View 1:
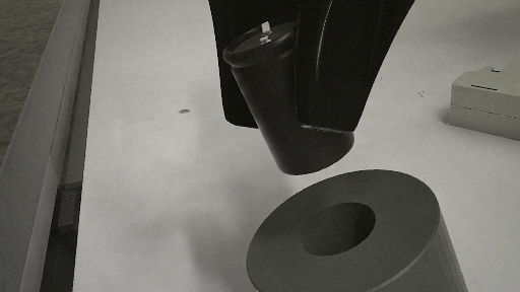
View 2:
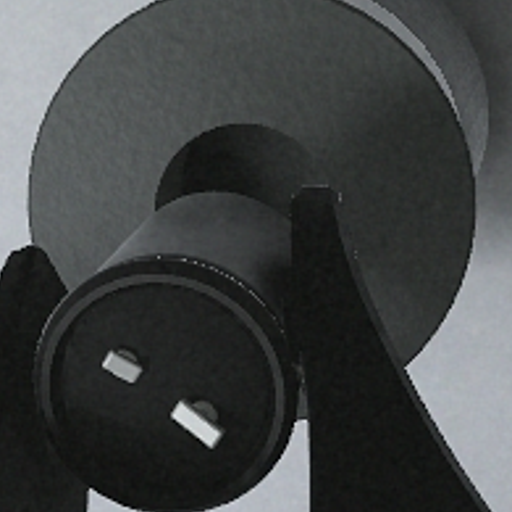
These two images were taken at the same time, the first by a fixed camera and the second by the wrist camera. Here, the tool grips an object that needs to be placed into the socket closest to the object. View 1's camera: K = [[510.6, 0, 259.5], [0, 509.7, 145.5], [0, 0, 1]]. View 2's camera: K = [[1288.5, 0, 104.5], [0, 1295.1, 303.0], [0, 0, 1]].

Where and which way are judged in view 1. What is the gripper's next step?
Move the object 4 mm to the left and 2 mm nearer to the camera. Then slide it straight in.
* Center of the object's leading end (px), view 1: (316, 152)
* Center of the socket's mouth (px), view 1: (336, 227)
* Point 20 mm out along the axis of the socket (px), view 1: (316, 183)
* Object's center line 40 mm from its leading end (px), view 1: (269, 45)
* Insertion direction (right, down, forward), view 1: [0.40, 0.82, 0.40]
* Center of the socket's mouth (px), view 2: (242, 213)
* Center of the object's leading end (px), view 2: (219, 288)
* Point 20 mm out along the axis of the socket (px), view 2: (226, 241)
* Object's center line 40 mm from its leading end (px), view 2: (167, 381)
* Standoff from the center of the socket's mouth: 30 mm
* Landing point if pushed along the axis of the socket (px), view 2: (244, 242)
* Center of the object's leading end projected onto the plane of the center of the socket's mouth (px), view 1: (345, 220)

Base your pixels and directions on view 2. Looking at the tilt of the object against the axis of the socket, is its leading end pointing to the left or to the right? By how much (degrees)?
Right, 0.4°
